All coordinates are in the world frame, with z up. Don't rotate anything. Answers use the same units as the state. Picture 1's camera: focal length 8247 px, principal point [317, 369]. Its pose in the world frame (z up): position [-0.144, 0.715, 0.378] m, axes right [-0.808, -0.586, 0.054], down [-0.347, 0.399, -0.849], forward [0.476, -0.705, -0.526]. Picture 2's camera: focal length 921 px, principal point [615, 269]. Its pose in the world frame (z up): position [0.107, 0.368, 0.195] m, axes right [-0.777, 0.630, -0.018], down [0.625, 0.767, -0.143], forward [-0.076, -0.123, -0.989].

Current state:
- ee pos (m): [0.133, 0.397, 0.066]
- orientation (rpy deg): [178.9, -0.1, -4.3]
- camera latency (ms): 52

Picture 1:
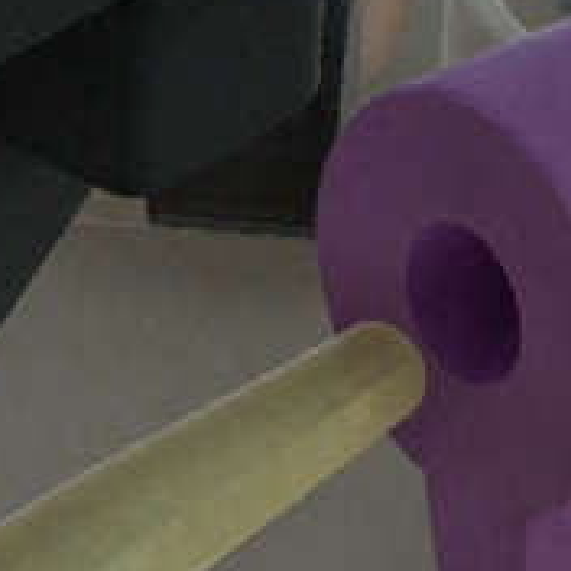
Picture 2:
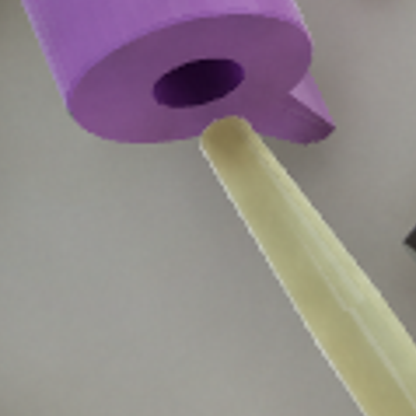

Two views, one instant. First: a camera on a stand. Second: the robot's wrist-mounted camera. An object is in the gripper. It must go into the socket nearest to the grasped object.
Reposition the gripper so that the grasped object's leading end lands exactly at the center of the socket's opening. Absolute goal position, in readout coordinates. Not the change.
[0.131, 0.392, 0.069]

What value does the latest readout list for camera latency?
52 ms
